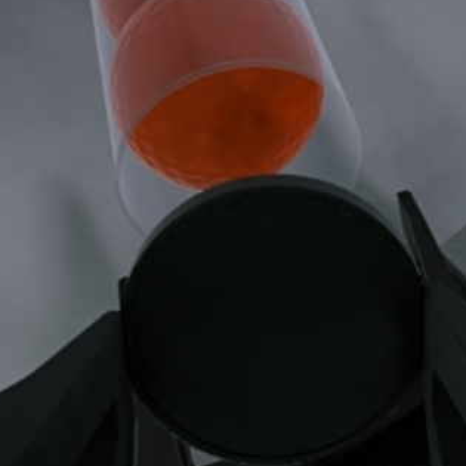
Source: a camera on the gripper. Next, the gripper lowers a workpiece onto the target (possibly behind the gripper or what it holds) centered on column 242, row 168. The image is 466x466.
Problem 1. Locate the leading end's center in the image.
(274, 315)

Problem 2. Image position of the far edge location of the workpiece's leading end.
(305, 445)

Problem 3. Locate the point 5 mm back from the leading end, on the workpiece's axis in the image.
(275, 331)

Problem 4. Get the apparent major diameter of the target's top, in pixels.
254

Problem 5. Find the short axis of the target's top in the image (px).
195

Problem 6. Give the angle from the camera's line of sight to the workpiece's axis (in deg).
28

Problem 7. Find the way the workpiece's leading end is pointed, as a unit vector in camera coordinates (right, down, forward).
[-0.07, -0.26, 0.96]

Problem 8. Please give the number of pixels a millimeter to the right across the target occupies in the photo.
5.5

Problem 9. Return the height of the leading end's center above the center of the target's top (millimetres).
40.3

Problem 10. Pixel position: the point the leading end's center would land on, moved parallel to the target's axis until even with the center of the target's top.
(231, 160)

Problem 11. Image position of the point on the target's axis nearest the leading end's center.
(287, 324)

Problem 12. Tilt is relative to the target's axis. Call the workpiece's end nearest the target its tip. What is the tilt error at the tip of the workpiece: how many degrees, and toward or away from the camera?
19° away from the camera

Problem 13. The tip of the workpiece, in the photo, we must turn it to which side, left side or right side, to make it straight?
left

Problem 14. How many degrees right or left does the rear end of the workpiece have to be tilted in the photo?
7° right.

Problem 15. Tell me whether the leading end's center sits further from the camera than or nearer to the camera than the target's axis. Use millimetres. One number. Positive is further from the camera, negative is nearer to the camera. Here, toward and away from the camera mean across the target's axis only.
-2.6

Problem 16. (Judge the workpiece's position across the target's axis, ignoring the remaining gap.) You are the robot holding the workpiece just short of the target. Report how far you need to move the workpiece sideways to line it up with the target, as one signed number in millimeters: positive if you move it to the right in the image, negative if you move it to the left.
+1.5 mm

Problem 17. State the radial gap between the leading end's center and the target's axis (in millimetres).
3.0

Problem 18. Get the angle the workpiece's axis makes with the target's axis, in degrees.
20
